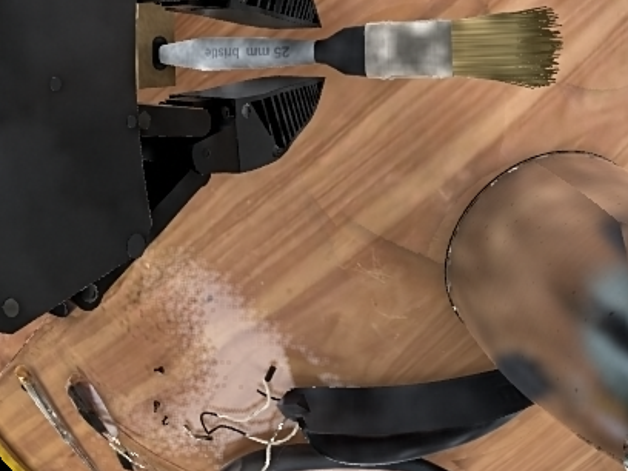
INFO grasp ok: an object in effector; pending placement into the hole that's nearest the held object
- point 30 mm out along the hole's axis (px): x=194, y=52

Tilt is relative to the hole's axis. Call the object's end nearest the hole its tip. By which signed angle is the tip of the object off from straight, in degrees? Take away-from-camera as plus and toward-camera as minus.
-6°

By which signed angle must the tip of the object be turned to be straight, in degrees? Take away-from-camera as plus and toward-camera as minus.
+6°
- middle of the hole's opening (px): x=160, y=53
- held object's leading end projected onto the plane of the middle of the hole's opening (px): x=160, y=54
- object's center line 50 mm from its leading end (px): x=235, y=53
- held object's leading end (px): x=163, y=54
